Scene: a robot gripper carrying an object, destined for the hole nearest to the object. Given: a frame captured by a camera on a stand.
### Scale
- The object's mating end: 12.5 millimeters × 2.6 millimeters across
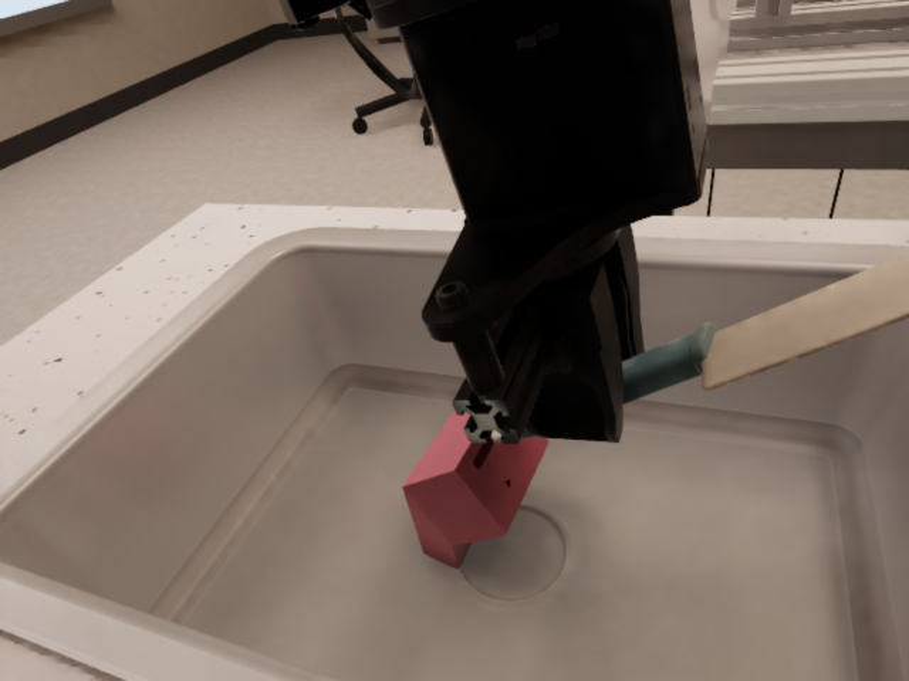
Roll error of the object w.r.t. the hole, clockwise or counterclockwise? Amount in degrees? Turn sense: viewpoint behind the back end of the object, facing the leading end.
Clockwise, 5 degrees
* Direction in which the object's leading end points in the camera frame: [-0.67, 0.37, 0.65]
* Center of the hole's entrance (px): [483, 452]
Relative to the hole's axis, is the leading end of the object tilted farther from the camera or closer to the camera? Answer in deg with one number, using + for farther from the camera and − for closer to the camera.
1
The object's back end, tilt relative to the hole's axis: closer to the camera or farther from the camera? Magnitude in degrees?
Closer, 1 degree
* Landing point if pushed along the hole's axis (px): [479, 438]
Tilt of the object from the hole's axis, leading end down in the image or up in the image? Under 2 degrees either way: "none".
none
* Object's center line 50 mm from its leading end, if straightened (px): [639, 382]
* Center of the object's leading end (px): [494, 433]
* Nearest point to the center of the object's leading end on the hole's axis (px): [499, 447]
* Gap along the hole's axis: 0.64 cm
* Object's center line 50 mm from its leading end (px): [635, 379]
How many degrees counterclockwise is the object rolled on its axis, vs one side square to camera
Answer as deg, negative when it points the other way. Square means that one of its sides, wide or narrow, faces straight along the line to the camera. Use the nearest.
22
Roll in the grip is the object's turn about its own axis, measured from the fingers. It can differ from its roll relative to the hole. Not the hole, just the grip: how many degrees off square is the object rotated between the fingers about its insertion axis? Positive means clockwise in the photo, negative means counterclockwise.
11°
